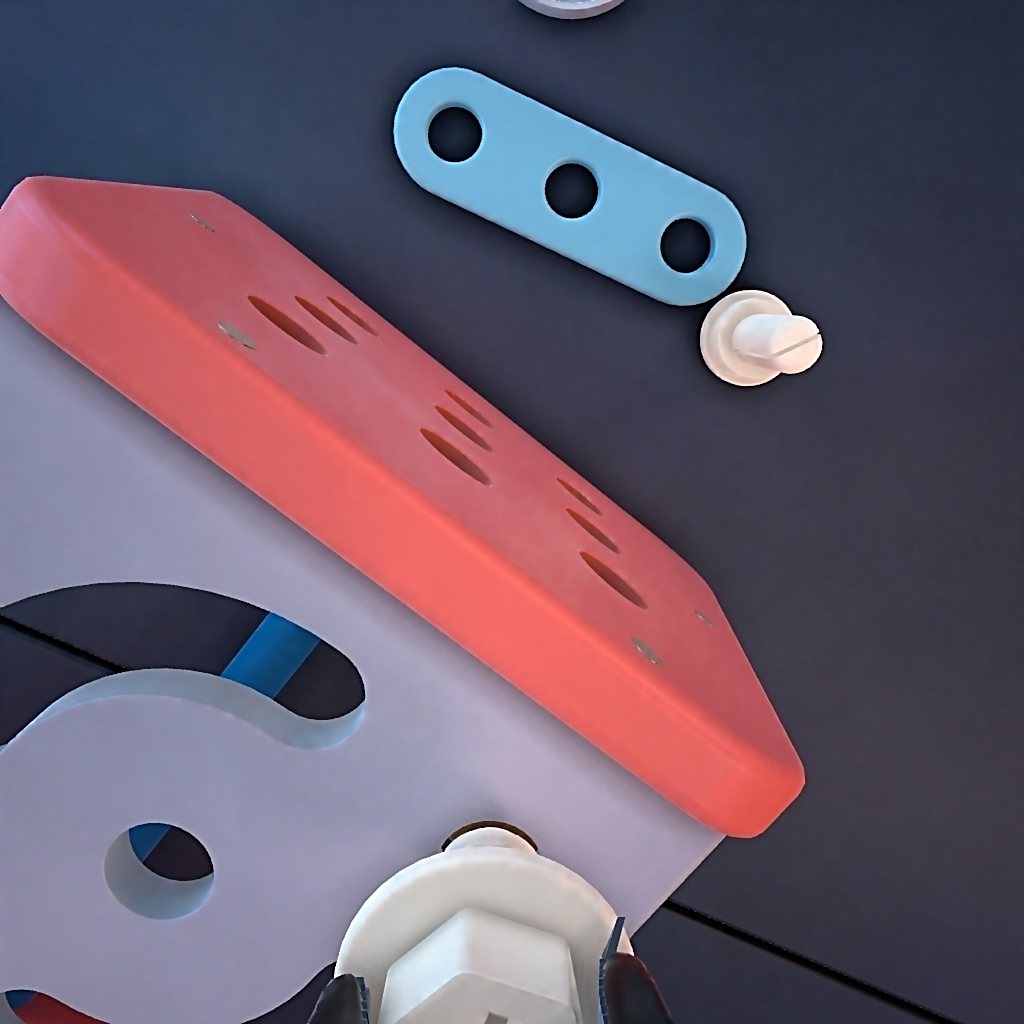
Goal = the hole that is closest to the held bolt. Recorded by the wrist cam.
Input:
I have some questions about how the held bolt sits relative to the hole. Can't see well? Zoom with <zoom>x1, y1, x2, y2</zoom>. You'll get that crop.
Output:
<zoom>290, 614, 700, 1024</zoom>
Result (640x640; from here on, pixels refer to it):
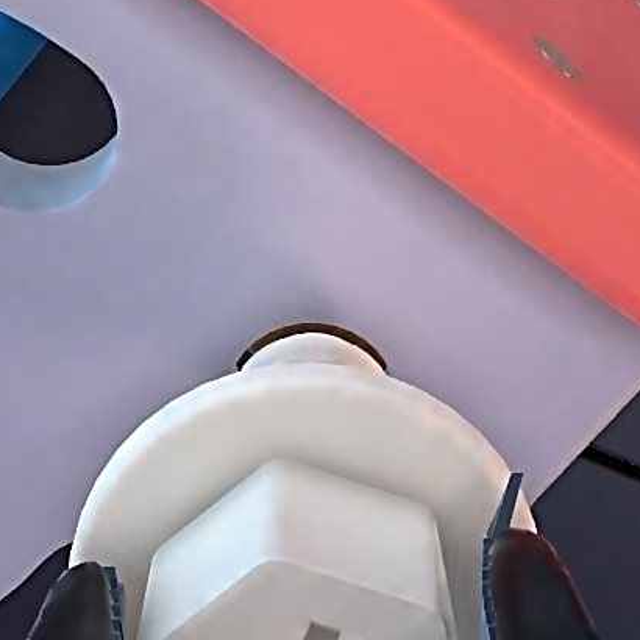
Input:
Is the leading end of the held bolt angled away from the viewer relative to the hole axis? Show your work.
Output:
If it were straight, the held bolt would be seen about 34° from end-on
It's seen about 29° from end-on
Its back end leans 34 - 29 = 5° toward the viewer, so its leading end points away from the viewer
Answer: yes
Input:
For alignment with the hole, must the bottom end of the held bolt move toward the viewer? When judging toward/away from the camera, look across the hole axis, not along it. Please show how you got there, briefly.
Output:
Leading end at (308, 395), hole at (311, 399)
Gap along the axis ≈ 5.5 mm
Pushed straight in, it lands at (309, 360)
Its miss has a component of 39.6 px toward the viewer
Scale that way ≈ 9.82 px/mm
Offset = 39.6 / 9.82 = 4.0 mm
Answer: no
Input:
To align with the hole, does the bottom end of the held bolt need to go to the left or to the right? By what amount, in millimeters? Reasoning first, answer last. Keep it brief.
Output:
Leading end at (308, 395), hole at (311, 399)
Gap along the axis ≈ 5.5 mm
Pushed straight in, it lands at (309, 360)
Its miss has a component of 2.8 px to the left
Scale that way ≈ 10.97 px/mm
Offset = 2.8 / 10.97 = 0.3 mm
Answer: 0.3 mm right
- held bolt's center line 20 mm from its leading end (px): (302, 539)
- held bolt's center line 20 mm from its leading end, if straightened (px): (303, 556)
